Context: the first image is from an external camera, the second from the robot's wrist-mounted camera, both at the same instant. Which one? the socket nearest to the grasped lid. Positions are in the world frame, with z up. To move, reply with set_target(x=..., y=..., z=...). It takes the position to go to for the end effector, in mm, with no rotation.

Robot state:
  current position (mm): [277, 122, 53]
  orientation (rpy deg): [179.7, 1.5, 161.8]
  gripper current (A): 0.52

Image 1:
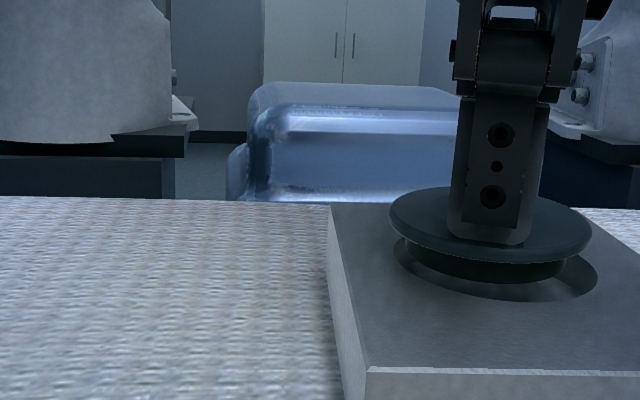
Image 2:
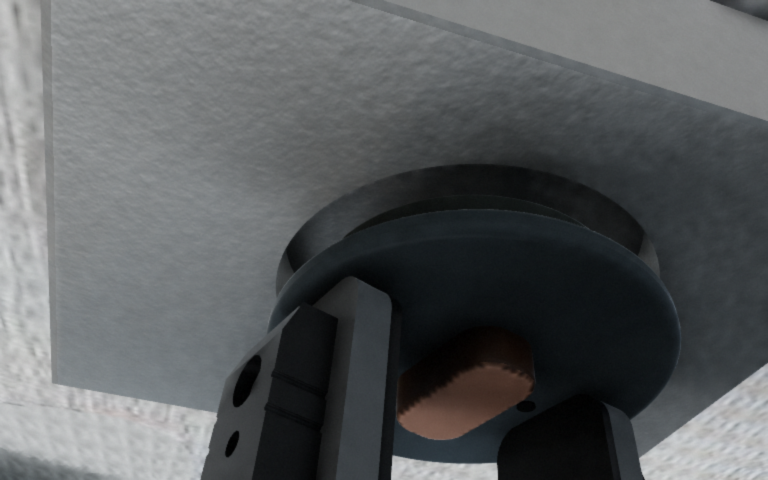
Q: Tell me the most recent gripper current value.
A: 0.52 A

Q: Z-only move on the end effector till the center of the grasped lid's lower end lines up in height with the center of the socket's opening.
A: set_target(x=277, y=122, z=50)
